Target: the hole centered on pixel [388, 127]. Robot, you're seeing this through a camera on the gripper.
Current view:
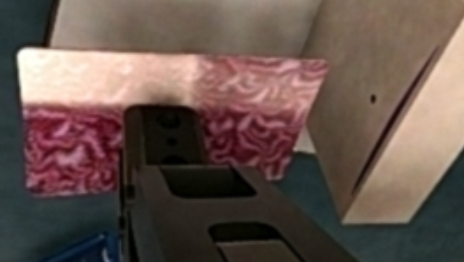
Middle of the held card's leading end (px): (304, 124)
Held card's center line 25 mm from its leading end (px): (232, 124)
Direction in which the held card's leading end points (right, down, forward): [0.96, 0.02, 0.29]
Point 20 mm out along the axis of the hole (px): (329, 125)
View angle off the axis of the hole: 58°
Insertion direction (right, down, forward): [0.96, 0.05, 0.29]
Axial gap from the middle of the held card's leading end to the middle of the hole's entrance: 19.8 mm
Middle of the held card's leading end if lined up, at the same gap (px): (330, 125)
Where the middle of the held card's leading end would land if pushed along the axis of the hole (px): (356, 126)
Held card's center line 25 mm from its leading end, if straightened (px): (232, 122)
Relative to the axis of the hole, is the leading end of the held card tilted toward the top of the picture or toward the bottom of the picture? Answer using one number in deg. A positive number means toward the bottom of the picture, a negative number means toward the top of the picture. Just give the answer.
-2
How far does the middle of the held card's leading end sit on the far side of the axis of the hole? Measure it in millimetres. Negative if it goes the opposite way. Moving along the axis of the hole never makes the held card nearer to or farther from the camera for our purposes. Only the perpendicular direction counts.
19.5
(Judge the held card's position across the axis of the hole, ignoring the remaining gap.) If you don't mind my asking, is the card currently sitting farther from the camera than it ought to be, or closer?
farther
